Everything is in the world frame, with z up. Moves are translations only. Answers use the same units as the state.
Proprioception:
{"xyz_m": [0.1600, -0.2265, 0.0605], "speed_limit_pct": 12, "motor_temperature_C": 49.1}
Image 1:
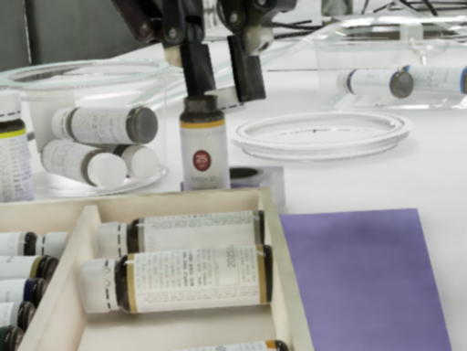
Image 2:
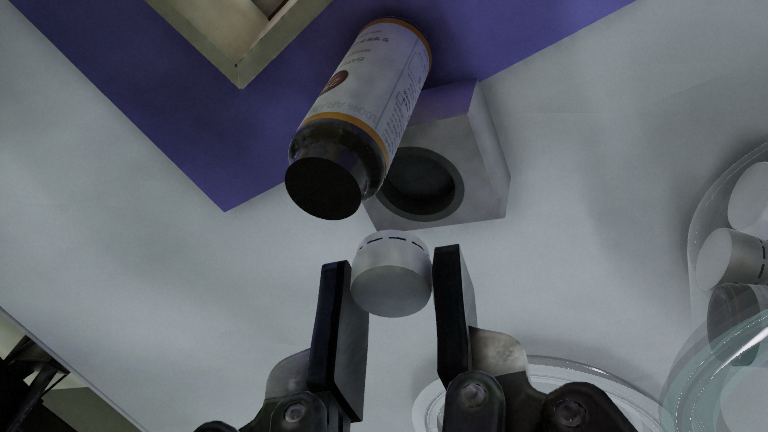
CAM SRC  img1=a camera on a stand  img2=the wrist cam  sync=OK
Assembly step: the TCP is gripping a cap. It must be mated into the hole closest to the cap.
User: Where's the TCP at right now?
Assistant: [0.1600, -0.2265, 0.0605]
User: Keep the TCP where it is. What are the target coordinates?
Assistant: [0.1600, -0.2265, 0.0605]
